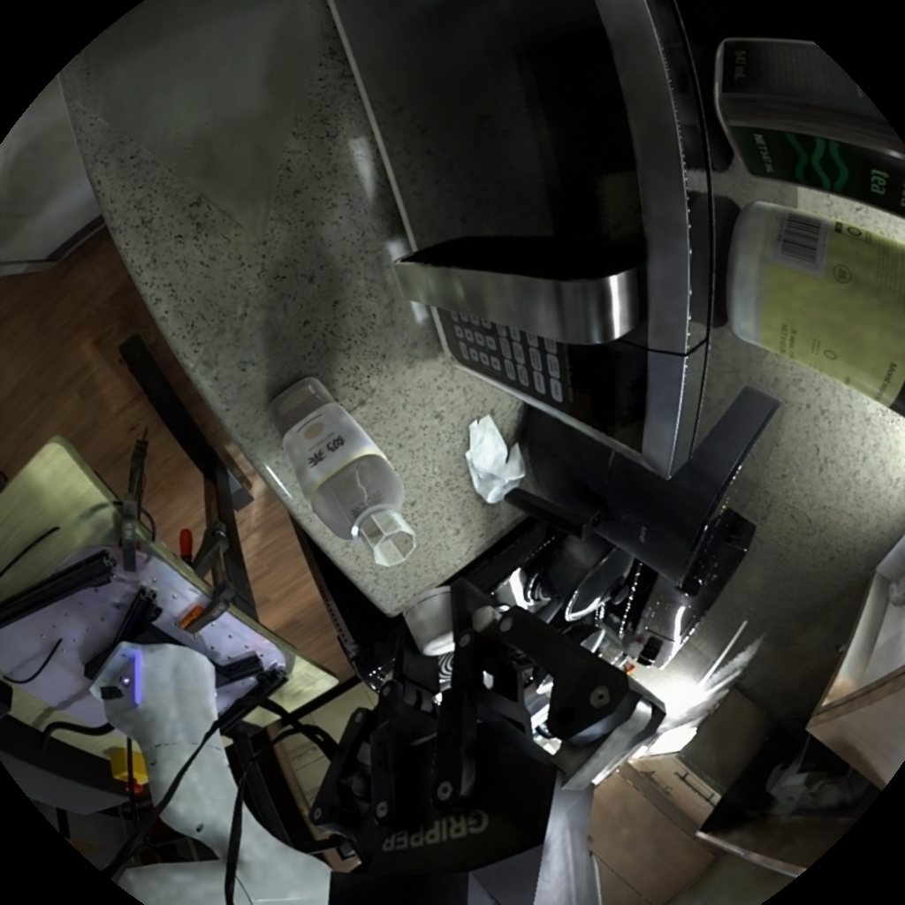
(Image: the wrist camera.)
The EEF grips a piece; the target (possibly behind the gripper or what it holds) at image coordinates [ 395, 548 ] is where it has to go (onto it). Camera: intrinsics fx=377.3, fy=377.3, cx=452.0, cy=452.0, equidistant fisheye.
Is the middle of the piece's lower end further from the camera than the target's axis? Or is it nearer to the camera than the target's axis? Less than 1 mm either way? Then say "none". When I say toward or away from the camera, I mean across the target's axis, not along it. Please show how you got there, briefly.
Leading end at [432, 602], target at [395, 548]
Gap along the axis ≈ 37.1 mm
Pushed straight on, it lands at [398, 555]
Its miss has a component of 7.7 px further from the camera
Scale that way ≈ 1.21 px/mm
Offset = 7.7 / 1.21 = 6.4 mm
=> Further
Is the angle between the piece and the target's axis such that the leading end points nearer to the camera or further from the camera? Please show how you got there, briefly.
Leading end at [432, 602]
20 mm back along its center line: [449, 637]
If it were straight, that would be at [455, 631]
The difference has a component of 1.8 px further from the camera
At about 0.93 px/mm, that's 1.8 / 0.93 = 1.9 mm
Its rear end leans asin(1.9 / 20) = 5° that way, so its leading end points nearer to the camera
=> Nearer
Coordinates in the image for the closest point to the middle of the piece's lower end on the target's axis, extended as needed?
[430, 595]
